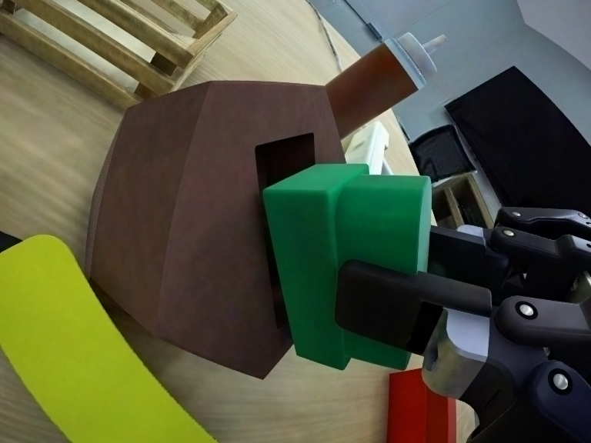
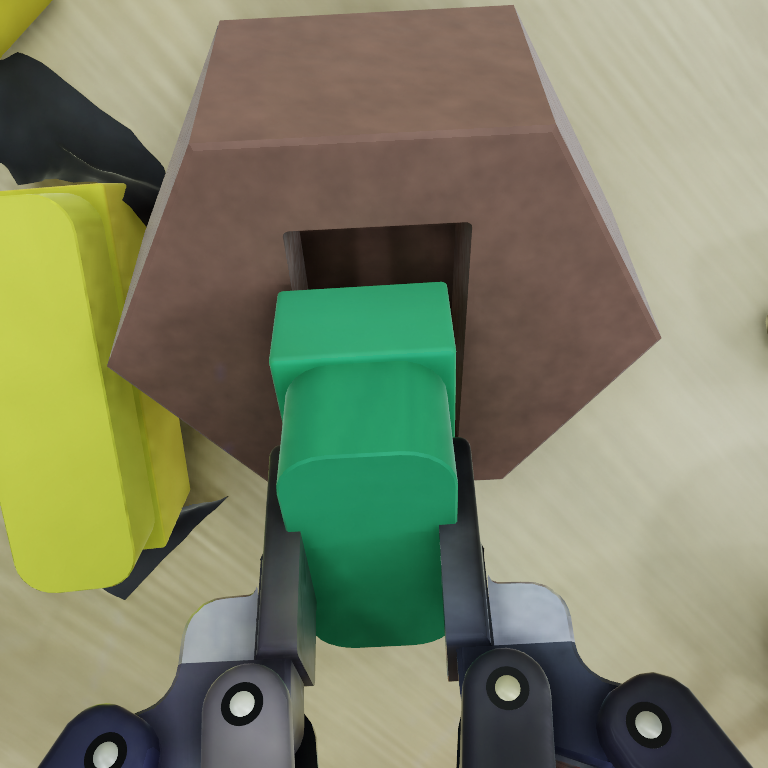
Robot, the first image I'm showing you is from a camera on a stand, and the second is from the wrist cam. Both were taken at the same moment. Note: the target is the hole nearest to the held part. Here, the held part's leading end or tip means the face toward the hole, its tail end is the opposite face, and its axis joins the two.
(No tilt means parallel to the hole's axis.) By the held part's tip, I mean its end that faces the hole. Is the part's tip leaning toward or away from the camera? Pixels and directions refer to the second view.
It's leaning away from the camera.

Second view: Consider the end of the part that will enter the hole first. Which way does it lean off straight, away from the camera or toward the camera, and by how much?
Away from the camera, 5°

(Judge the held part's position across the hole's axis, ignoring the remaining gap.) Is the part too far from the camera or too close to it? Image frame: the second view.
Too far from the camera, by 9.8 mm.

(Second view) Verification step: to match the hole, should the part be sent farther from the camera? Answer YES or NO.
NO

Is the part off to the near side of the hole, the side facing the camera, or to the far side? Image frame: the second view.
far

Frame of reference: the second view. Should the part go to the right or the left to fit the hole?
It should go to the right.

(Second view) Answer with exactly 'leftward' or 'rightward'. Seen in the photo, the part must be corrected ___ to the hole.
rightward

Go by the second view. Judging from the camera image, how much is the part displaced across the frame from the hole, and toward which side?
2.7 mm toward the left
